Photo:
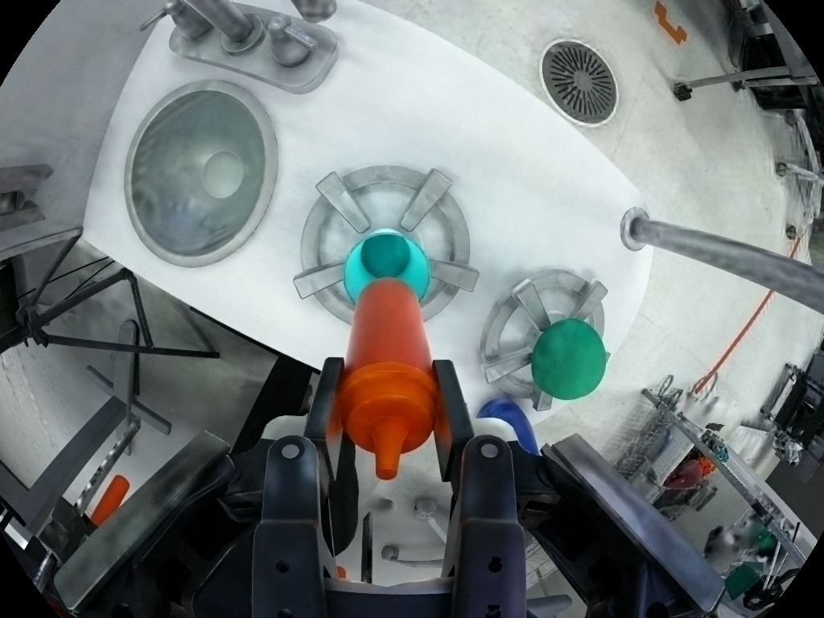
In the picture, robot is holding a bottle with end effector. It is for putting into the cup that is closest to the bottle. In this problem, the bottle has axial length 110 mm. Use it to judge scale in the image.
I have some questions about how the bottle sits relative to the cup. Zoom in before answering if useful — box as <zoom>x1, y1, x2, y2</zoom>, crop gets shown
<zoom>160, 190, 550, 580</zoom>
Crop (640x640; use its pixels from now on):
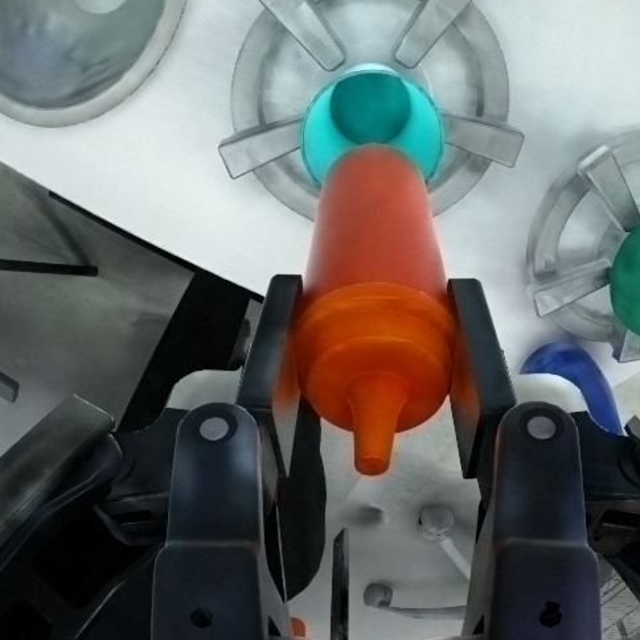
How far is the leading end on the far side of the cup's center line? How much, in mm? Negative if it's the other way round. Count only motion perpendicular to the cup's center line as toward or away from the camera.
17
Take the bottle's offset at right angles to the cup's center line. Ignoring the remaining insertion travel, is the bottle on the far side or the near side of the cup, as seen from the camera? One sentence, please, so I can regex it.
It is on the far side.
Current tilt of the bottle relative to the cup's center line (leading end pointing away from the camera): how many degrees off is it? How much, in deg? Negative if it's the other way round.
0
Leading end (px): (373, 192)
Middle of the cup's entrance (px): (372, 141)
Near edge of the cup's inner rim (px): (368, 73)
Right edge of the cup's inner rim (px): (441, 137)
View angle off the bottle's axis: 20°
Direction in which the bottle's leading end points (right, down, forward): [-0.10, -0.35, 0.93]
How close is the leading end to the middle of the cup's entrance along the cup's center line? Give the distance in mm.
Unclear from nearly end-on: roughly 0 to 9 mm. A side view would help.
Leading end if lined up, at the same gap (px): (372, 143)
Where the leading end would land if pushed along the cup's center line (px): (373, 189)
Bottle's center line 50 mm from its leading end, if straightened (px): (378, 260)
